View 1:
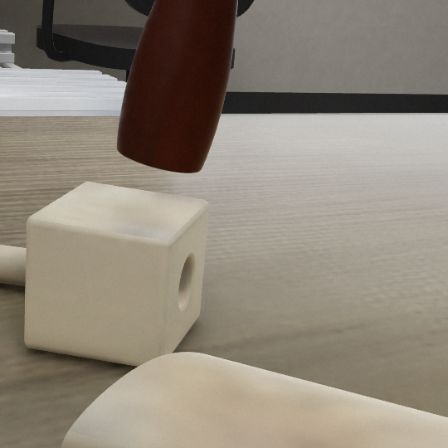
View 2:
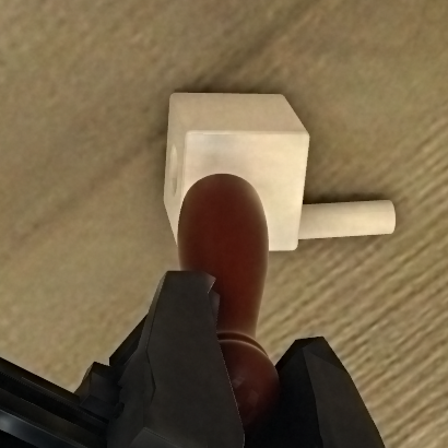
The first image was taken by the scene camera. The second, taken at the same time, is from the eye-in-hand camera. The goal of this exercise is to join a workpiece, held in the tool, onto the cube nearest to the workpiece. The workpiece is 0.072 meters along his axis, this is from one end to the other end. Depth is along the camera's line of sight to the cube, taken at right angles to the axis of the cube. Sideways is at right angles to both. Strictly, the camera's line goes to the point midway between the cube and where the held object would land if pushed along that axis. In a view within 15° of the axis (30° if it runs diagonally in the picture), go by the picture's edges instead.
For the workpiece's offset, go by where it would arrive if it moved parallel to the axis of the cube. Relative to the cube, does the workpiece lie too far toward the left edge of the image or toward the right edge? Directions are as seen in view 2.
It lies too far toward the left edge.

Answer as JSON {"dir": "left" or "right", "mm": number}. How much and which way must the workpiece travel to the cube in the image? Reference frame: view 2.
{"dir": "right", "mm": 5.6}

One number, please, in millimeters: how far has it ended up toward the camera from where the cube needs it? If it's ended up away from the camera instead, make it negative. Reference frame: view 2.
+5.7 mm

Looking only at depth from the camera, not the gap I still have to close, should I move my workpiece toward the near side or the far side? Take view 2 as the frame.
Toward the far side.

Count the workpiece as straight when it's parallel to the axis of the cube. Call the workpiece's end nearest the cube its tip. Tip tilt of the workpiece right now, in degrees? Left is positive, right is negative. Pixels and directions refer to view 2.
-9.7°

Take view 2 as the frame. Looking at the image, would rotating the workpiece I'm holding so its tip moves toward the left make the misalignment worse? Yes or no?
No
